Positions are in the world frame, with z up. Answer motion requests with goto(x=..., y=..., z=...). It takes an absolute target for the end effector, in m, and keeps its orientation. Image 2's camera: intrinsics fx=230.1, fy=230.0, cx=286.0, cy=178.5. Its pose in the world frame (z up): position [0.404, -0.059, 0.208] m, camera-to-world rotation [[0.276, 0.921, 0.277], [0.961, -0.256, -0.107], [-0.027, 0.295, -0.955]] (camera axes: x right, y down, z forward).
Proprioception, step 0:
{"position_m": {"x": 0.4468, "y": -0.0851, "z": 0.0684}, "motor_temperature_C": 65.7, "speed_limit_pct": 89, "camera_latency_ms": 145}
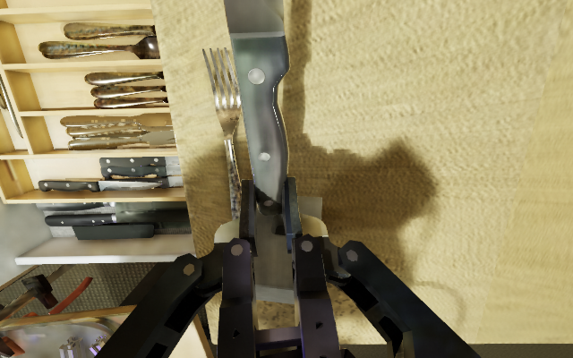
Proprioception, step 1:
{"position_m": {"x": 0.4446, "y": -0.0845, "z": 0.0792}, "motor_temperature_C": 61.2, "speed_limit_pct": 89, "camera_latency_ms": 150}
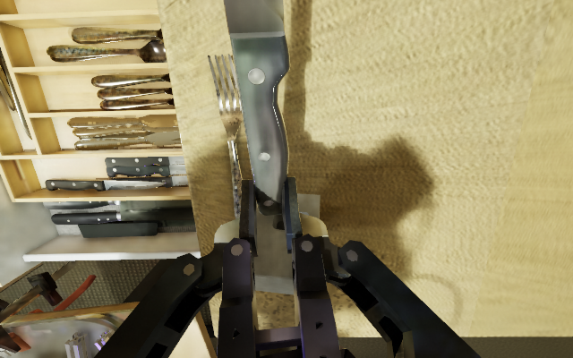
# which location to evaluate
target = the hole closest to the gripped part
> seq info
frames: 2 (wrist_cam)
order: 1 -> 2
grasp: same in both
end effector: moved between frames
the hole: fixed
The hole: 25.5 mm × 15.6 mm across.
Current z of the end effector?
0.0792
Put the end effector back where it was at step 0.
goto(x=0.4468, y=-0.0851, z=0.0684)
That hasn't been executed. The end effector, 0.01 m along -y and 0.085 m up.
goto(x=0.4446, y=-0.0945, z=0.1642)
